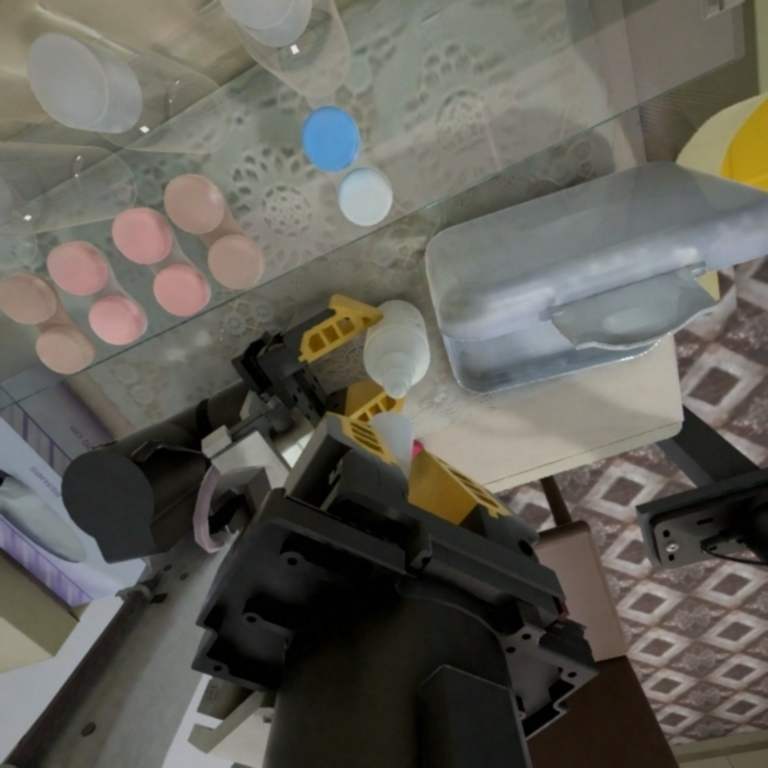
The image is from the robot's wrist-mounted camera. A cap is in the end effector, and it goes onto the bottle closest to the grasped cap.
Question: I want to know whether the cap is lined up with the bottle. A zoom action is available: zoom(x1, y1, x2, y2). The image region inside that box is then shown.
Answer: zoom(360, 370, 460, 470)
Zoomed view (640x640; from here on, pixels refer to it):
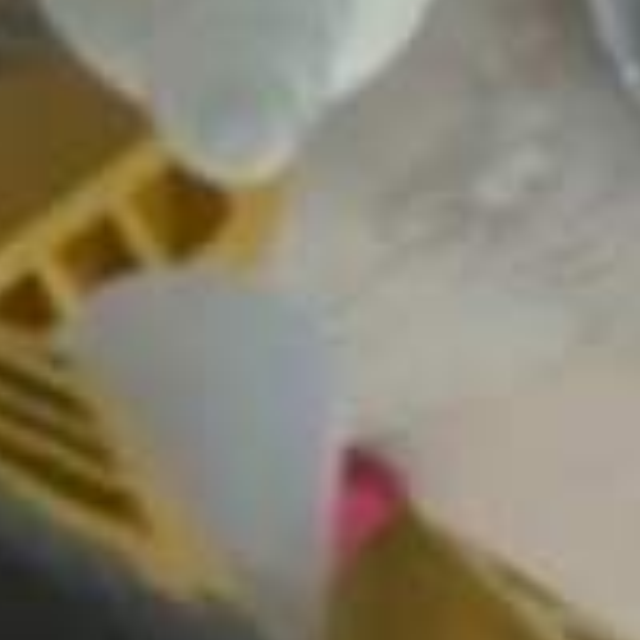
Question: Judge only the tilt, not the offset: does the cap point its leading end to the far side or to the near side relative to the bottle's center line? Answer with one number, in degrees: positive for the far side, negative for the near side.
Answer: -4
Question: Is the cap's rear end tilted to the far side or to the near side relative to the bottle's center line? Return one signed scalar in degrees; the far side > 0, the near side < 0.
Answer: 4
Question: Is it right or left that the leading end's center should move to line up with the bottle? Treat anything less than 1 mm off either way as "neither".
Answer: Right
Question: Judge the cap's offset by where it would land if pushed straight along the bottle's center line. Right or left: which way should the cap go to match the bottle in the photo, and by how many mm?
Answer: Right, 3.4 mm
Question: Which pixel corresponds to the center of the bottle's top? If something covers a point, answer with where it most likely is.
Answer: x=234, y=153
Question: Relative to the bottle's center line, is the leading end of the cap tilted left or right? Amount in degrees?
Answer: Right, 2°
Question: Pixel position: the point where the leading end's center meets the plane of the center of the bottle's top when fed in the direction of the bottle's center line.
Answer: x=195, y=201
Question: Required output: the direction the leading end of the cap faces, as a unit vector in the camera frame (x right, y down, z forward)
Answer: [0.06, -0.52, 0.85]
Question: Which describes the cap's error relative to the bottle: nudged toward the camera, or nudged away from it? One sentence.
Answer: It's nudged away from the camera.
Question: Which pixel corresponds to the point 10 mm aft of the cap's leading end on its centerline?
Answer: x=187, y=472
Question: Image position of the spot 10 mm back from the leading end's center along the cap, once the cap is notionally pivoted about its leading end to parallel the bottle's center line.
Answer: x=192, y=465
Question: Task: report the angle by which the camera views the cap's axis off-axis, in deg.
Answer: 37°
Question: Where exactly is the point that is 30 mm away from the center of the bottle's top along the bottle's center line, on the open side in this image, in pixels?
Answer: x=236, y=338
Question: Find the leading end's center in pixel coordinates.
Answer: x=193, y=391
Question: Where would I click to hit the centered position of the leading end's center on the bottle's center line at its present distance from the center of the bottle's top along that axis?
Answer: x=236, y=339
